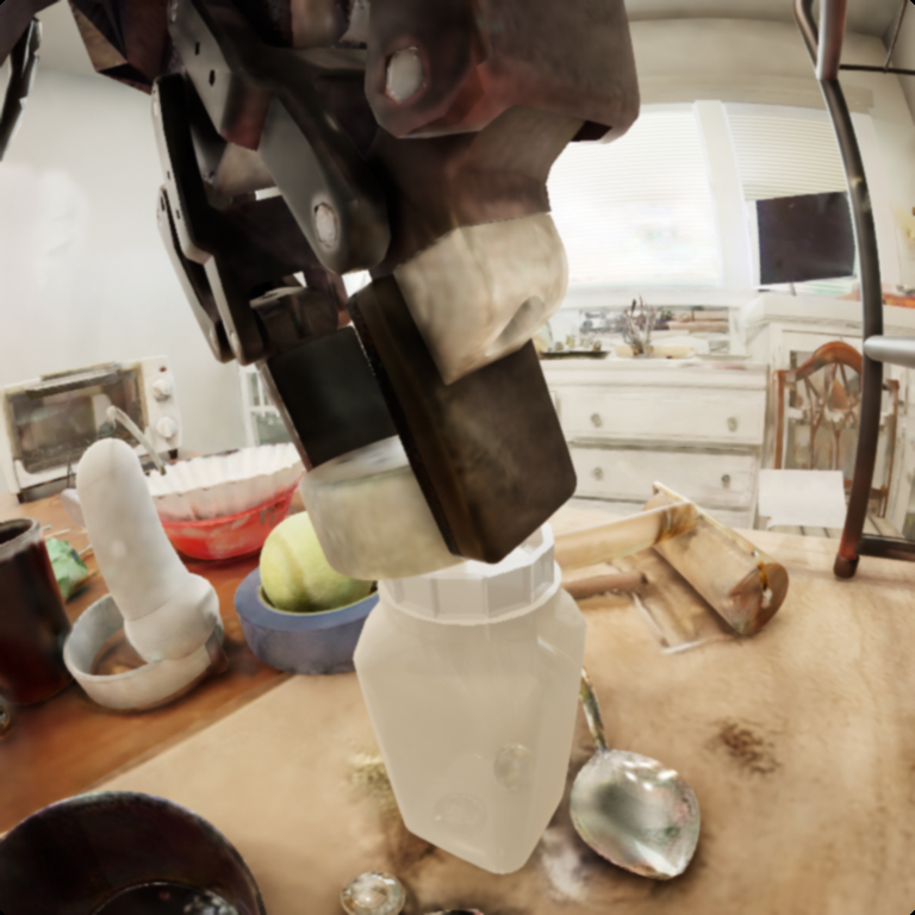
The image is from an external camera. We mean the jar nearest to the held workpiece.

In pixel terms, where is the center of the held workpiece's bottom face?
[434, 526]

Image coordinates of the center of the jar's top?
[466, 536]

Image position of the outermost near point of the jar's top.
[473, 579]

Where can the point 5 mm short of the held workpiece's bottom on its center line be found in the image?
[425, 501]

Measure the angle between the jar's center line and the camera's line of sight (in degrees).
65.8

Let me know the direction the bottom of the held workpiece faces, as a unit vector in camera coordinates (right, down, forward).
[0.28, 0.94, 0.20]

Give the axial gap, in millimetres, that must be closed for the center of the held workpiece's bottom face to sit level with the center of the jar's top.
5.4 mm

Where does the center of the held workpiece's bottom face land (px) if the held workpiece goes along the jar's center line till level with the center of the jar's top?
[436, 553]

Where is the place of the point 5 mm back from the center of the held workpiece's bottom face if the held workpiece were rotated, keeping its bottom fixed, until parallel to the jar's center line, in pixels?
[431, 500]

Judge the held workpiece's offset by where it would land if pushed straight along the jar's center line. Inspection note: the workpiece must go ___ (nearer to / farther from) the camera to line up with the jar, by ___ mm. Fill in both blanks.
Farther from, 6.7 mm

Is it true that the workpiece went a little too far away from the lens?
No

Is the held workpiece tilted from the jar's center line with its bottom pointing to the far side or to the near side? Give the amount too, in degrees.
2.7° to the near side

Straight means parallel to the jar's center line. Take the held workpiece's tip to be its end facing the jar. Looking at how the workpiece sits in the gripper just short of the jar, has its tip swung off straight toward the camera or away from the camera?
Its tip has swung 2.7° toward the camera.

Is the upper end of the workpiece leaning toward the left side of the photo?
Yes
